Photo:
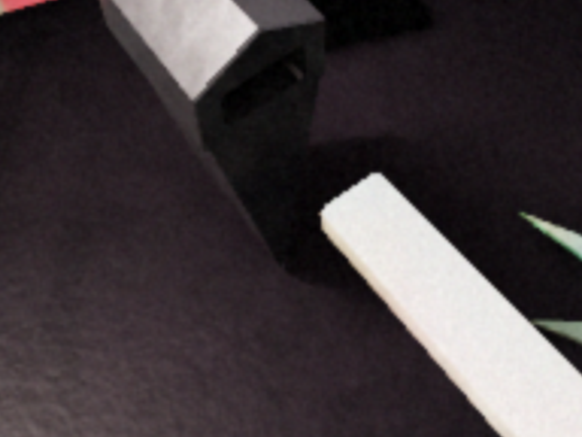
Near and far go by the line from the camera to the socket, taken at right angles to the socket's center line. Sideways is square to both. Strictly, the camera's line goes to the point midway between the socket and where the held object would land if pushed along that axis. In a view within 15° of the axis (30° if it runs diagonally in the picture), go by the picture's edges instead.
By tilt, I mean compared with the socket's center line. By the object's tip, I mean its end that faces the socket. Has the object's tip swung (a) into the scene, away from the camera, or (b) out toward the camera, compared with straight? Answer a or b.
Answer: a

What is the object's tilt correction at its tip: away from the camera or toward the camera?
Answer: The tip needs 9° toward the camera.

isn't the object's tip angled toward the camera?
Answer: no

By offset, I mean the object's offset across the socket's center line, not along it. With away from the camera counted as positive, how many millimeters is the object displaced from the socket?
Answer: 5 mm
